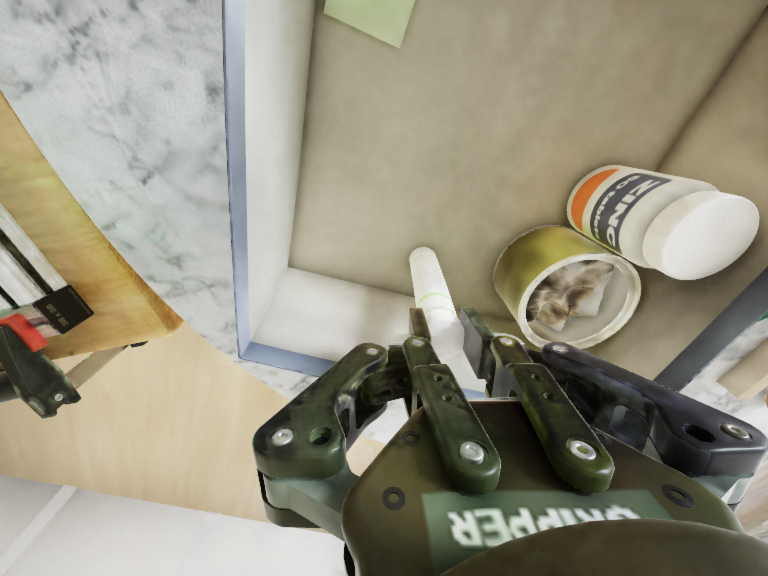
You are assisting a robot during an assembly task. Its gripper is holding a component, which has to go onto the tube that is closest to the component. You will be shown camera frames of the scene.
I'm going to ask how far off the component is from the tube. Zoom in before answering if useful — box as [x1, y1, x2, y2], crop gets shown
[400, 280, 500, 380]
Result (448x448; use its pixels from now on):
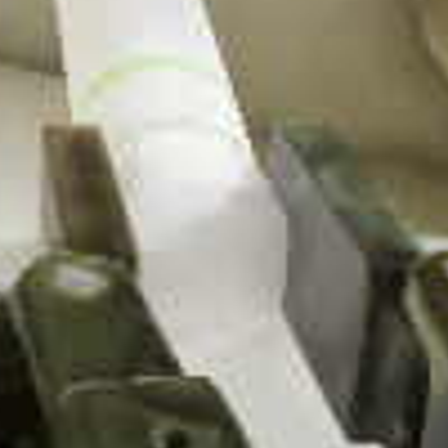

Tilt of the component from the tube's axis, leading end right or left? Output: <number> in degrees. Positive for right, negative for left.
-3

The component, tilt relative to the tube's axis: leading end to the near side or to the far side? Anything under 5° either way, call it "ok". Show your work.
If it were straight, the component would be seen about 38° from end-on
It's seen about 25° from end-on
Its back end leans 38 - 25 = 13° to the near side, so its leading end points to the far side
Answer: Far side

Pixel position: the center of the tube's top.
[169, 186]

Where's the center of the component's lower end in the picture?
[175, 217]

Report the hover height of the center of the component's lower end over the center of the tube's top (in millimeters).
10.6 mm

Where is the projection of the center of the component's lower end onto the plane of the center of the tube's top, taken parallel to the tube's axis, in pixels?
[163, 170]

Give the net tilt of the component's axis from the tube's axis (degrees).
13°
